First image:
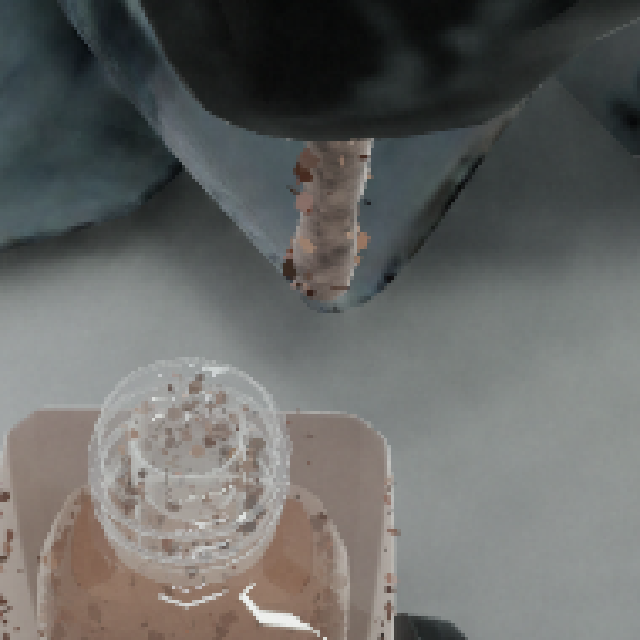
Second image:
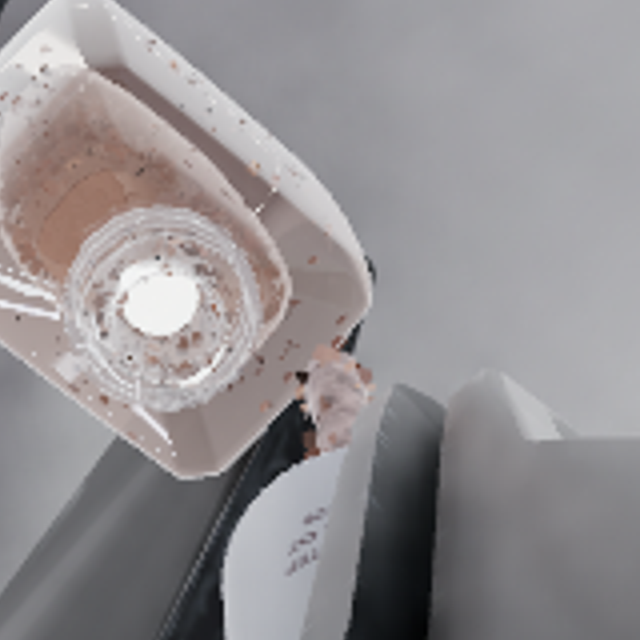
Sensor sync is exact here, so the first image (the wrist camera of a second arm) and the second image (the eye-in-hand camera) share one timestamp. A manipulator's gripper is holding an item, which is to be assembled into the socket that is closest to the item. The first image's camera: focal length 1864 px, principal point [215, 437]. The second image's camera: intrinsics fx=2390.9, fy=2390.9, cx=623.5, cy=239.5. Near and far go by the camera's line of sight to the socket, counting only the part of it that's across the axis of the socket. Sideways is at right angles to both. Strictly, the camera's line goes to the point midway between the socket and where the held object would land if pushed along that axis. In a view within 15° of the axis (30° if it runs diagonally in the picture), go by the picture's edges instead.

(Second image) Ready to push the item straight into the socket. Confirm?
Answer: No. Swing the item's back end 7° right and 4° toward the camera, pivoting on its leading end. Move the item 7.6 mm left and 4.2 mm toward the camera. Then slide it straight in.
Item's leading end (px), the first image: [315, 280]
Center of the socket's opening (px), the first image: [187, 426]
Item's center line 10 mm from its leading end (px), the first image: [327, 176]
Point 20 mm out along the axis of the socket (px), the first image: [185, 186]
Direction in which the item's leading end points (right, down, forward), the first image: [-0.01, 0.46, 0.89]
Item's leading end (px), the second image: [329, 366]
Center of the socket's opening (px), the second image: [168, 326]
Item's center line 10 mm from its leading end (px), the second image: [342, 439]
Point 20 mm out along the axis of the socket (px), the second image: [207, 429]
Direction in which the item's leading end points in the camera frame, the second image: [-0.19, -0.36, 0.92]
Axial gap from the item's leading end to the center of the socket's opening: 7.2 mm
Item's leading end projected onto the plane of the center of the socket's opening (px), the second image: [309, 332]
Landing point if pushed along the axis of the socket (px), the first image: [309, 360]

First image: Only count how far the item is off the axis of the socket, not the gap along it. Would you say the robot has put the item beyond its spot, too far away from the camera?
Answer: Yes

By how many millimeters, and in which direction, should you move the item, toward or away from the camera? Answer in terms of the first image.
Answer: 5.2 mm toward the camera
